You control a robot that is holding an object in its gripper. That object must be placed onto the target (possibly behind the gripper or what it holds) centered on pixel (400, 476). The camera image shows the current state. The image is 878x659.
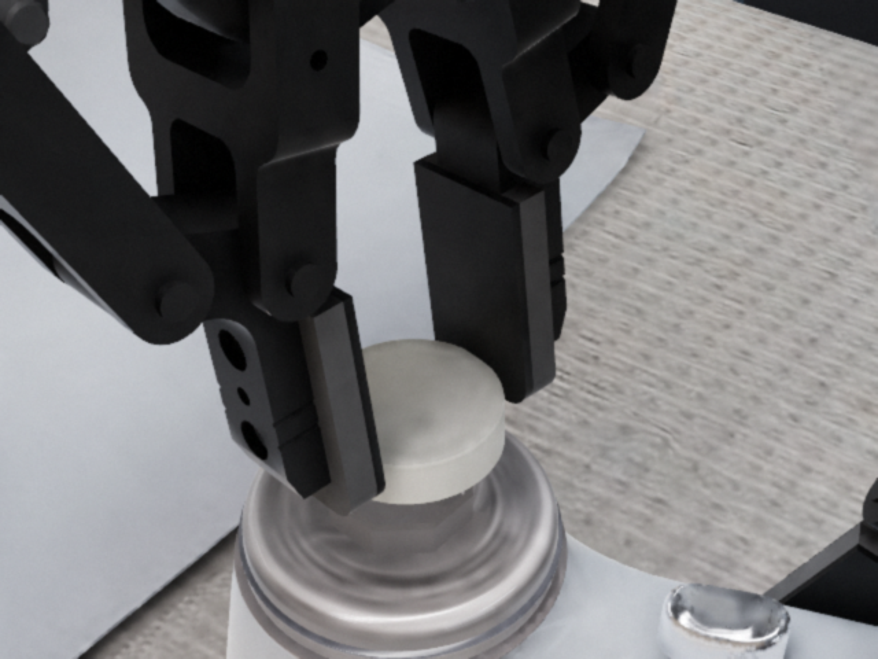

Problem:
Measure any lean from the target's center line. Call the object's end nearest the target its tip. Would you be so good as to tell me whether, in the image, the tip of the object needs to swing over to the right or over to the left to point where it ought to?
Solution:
It needs to swing 2° over to the left.

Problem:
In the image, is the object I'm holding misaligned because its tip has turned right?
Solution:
Yes

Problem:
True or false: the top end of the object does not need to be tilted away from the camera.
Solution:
True

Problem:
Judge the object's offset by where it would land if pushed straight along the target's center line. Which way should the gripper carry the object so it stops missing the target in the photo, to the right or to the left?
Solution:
It should carry it to the left.

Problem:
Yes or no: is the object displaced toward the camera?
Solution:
No

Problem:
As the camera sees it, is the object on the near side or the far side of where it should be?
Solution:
the far side

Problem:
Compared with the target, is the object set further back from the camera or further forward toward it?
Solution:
Further back
